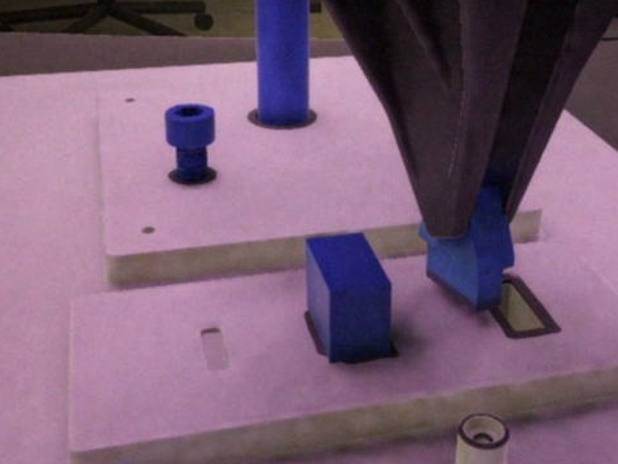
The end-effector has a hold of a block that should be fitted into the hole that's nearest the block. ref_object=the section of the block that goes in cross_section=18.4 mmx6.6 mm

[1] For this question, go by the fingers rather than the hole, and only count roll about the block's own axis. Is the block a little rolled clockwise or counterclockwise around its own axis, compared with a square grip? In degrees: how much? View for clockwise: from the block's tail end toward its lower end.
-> 4° counterclockwise
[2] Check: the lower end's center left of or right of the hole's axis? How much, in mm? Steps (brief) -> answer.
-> Lower end at (462, 290), hole at (513, 304)
Gap along the axis ≈ 2.3 mm
Pushed straight in, it lands at (461, 299)
Its miss has a component of 51.7 px left
Scale that way ≈ 4.65 px/mm
Offset = 51.7 / 4.65 = 11.1 mm
Final answer: 11.1 mm left
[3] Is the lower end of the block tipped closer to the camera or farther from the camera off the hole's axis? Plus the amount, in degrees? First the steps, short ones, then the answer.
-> If it were straight, the block would be seen about 58° from end-on
It's seen about 60° from end-on
Its tail end leans 60 - 58 = 2° farther from the camera, so its lower end points closer to the camera
Final answer: 2° closer
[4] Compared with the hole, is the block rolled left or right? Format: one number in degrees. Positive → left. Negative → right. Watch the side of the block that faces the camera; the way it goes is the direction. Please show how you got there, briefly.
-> Across its lower end, its midline runs from (449, 293) to (474, 286)
Matched to the hole, that would run from (448, 291) to (476, 288)
So it's rolled about 16° right
Final answer: -16
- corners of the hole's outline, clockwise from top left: (480, 283), (511, 279), (548, 327), (515, 331)
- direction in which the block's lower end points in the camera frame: [-0.02, 0.91, 0.41]
